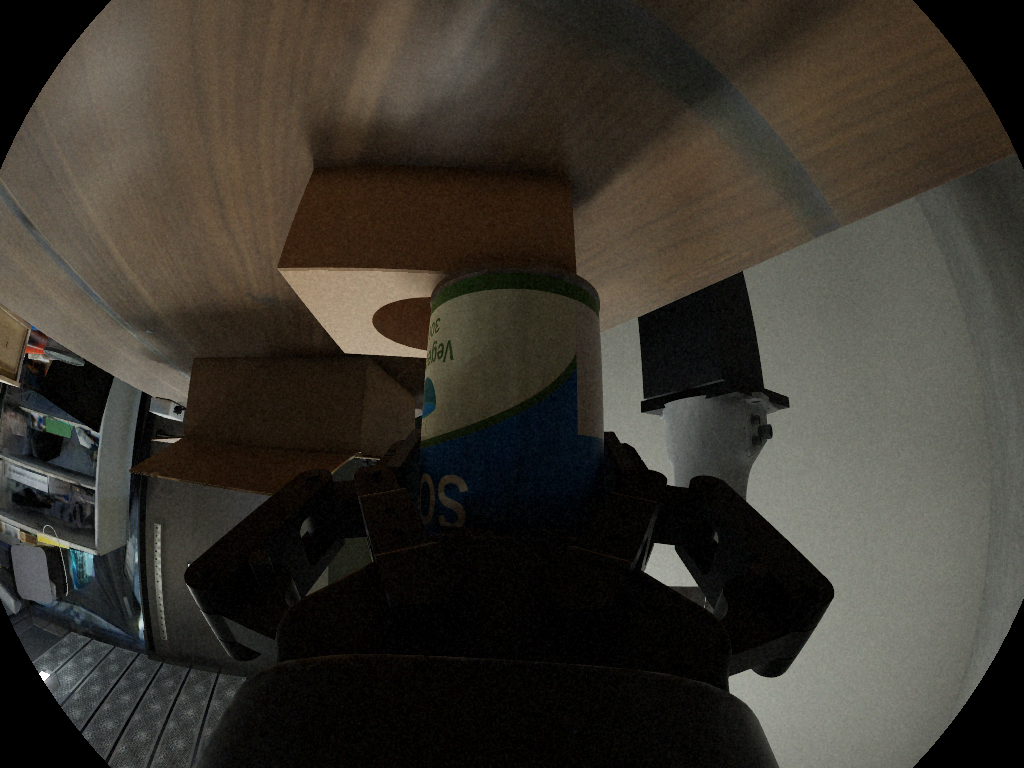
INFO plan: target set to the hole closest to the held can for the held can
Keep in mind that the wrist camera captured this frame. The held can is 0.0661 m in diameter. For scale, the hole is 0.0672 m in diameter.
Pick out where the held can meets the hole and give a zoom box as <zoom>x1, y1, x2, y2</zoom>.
<zoom>220, 10, 850, 640</zoom>
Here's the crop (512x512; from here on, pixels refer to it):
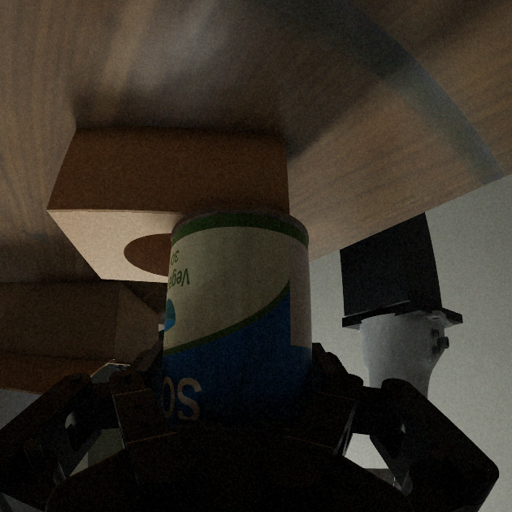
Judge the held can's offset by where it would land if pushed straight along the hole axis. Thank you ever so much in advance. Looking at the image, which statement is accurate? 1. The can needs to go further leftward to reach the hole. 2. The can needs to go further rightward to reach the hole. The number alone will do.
1
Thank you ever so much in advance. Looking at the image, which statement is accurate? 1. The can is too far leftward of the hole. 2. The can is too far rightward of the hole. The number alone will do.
2
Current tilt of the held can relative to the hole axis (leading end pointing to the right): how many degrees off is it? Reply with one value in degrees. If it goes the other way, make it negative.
-1
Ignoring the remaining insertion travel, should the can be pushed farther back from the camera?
Yes.
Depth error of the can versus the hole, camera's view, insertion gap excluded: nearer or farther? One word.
nearer
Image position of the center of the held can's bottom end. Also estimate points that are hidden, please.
[239, 239]
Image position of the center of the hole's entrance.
[181, 259]
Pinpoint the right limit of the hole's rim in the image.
[238, 263]
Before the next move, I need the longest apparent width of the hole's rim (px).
115 px
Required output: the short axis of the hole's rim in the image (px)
44 px
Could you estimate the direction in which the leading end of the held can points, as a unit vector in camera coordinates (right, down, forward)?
[0.02, -0.97, 0.24]
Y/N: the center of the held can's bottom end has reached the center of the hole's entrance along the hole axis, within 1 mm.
Yes
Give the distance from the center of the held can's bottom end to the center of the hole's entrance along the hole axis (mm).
0.7 mm
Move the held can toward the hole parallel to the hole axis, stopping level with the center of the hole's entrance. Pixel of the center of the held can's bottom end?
[240, 238]
